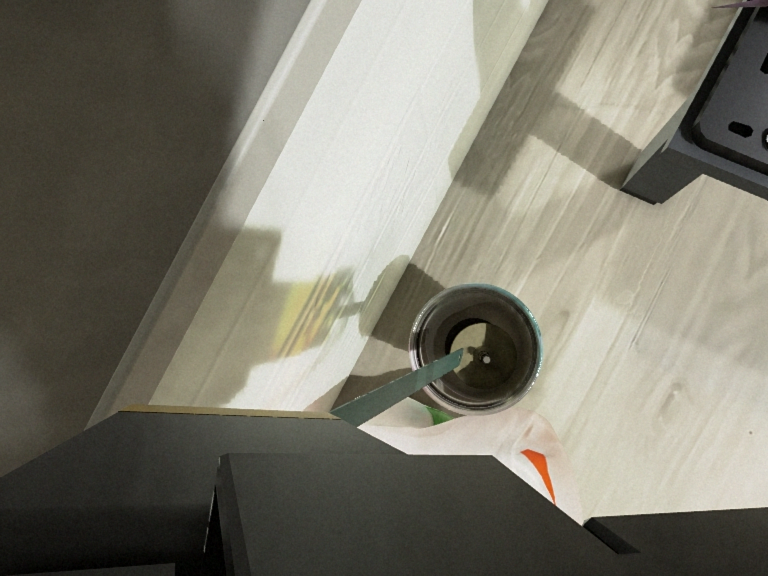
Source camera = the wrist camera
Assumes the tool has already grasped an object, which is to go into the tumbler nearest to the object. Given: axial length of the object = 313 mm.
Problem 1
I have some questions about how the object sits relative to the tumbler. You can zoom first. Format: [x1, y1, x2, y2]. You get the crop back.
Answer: [350, 230, 590, 470]
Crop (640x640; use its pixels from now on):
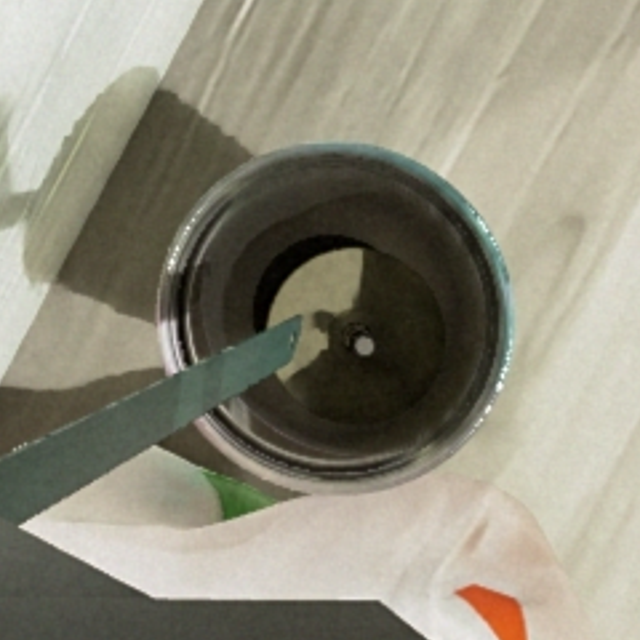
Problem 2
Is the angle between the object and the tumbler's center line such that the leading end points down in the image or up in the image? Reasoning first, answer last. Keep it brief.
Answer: Leading end at (299, 333)
50 mm back along its center line: (245, 361)
If it were straight, that would be at (289, 342)
The difference has a component of 20.4 px down in the image
At about 4.51 px/mm, that's 20.4 / 4.51 = 4.5 mm
Its tail end leans asin(4.5 / 50) = 5° that way, so its leading end points up in the image
So: Up
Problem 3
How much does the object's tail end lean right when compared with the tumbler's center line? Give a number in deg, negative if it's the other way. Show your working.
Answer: Leading end at (299, 333)
50 mm back along its center line: (245, 361)
If it were straight, that would be at (289, 342)
The difference has a component of 44.6 px left
At about 4.5 px/mm, that's 44.6 / 4.5 = 9.9 mm
Its tail end leans asin(9.9 / 50) = 11° that way, so its leading end points right
So: -11
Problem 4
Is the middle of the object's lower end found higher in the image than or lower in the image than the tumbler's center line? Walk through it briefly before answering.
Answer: Leading end at (299, 333), tumbler at (331, 316)
Gap along the axis ≈ 4.9 mm
Pushed straight in, it lands at (300, 332)
Its miss has a component of 16.6 px down in the image
Scale that way ≈ 3.83 px/mm
Offset = 16.6 / 3.83 = 4.3 mm
So: Lower
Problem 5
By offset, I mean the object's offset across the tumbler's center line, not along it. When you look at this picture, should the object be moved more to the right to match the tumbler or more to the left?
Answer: right
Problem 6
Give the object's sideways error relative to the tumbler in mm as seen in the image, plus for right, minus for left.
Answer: -8.2 mm
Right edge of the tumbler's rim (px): (506, 317)
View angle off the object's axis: 16°
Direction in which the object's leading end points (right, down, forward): [0.39, 0.00, 0.92]
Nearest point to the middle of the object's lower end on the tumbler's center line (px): (330, 316)
